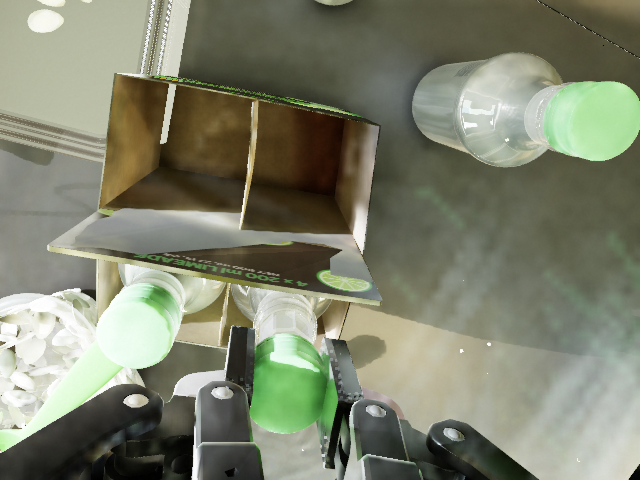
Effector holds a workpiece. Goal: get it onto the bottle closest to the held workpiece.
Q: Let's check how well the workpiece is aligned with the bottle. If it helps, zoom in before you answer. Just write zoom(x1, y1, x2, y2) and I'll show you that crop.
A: zoom(200, 270, 360, 430)
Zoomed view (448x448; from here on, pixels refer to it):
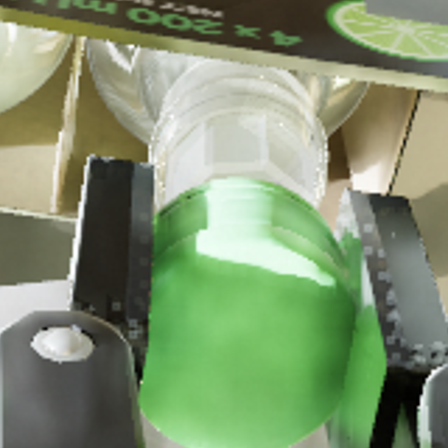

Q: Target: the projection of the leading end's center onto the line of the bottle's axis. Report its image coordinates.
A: (243, 293)

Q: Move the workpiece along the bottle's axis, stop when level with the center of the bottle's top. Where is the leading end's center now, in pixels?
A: (234, 215)

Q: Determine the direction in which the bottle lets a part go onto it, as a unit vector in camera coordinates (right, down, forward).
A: [-0.08, -0.29, 0.95]

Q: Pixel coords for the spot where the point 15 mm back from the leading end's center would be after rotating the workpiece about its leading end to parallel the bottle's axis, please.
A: (237, 353)

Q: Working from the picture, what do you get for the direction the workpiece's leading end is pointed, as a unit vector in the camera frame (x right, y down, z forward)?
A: [-0.11, -0.21, 0.97]

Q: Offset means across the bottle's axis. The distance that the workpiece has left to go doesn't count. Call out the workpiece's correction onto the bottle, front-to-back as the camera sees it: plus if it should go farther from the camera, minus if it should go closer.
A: +2.1 mm

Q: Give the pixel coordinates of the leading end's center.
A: (235, 278)

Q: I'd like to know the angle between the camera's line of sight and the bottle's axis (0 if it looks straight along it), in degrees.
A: 29 deg

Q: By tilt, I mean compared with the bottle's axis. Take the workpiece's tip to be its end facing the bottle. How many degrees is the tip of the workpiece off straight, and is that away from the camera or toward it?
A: 5°, away from the camera
